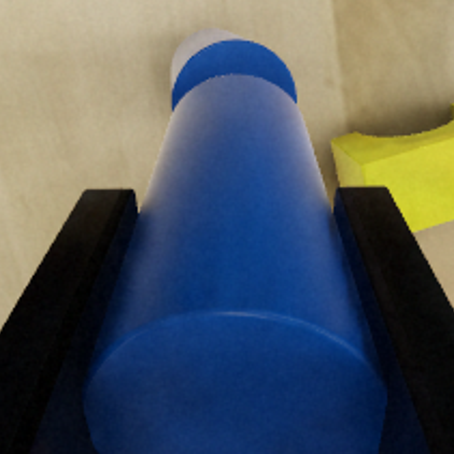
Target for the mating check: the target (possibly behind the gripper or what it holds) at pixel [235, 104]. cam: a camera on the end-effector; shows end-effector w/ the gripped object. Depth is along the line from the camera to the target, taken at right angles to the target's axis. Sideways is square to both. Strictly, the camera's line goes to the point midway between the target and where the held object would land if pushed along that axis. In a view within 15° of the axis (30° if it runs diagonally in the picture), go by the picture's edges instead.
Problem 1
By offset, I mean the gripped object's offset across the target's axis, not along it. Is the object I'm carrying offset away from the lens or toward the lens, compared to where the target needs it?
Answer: It's offset away from the lens.
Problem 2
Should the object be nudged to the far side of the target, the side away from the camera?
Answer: No
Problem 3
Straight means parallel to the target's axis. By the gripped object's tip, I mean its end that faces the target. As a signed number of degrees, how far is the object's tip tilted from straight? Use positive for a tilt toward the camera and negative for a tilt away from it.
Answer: +6°
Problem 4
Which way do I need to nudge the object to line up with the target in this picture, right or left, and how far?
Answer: Right, 4 mm
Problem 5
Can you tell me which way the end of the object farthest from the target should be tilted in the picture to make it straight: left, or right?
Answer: Right
